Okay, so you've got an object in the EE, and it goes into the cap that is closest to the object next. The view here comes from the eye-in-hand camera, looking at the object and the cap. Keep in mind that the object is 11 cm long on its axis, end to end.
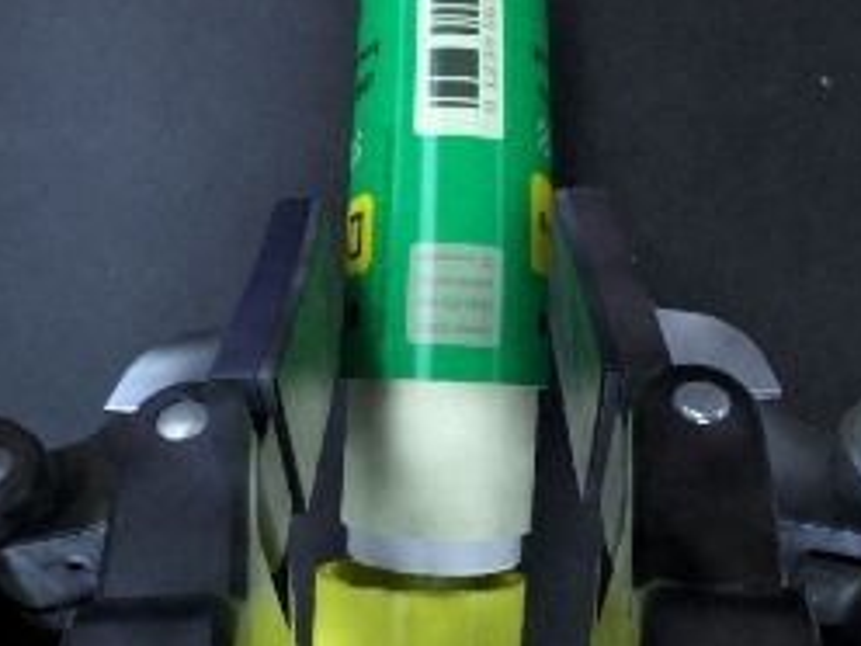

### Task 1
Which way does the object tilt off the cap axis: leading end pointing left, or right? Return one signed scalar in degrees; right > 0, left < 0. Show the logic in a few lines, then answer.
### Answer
Leading end at x=433, y=558
50 mm back along its center line: x=449, y=214
If it were straight, that would be at x=445, y=218
The difference has a component of 3.6 px right
At about 6.71 px/mm, that's 3.6 / 6.71 = 0.5 mm
Its tail end leans asin(0.5 / 50) = 1° that way, so its leading end points left
So: -1

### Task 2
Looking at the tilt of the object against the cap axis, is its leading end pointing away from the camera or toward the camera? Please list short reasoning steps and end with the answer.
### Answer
If it were straight, the object would be seen about 81° from end-on
It's seen about 79° from end-on
Its tail end leans 81 - 79 = 2° toward the camera, so its leading end points away from the camera
So: away

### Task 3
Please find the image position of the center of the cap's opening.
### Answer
x=421, y=573

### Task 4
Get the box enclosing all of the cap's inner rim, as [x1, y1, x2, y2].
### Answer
[326, 559, 513, 592]

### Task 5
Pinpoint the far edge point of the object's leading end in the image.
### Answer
x=433, y=543

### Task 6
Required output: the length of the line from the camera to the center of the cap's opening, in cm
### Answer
11.5 cm

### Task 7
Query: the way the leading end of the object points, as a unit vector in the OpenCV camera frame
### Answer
[-0.05, 0.99, -0.14]

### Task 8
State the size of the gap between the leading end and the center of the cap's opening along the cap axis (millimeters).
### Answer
2.8

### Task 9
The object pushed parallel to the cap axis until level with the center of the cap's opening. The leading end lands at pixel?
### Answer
x=432, y=577

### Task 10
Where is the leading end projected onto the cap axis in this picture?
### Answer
x=422, y=555
